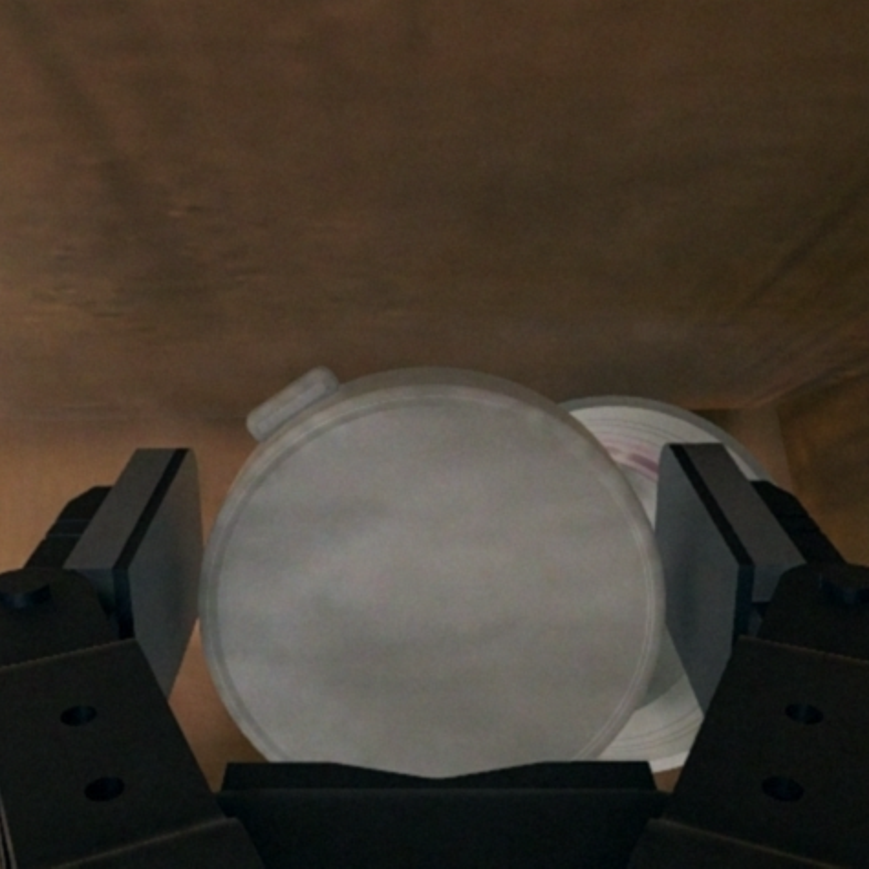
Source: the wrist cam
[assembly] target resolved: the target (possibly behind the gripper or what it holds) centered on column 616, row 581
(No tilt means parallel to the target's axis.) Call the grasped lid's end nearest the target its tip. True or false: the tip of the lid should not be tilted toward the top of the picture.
True
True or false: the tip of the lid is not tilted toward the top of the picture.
False
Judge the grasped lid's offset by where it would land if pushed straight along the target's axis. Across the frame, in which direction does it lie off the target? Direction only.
left
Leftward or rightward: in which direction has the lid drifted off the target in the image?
Leftward
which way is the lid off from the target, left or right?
left
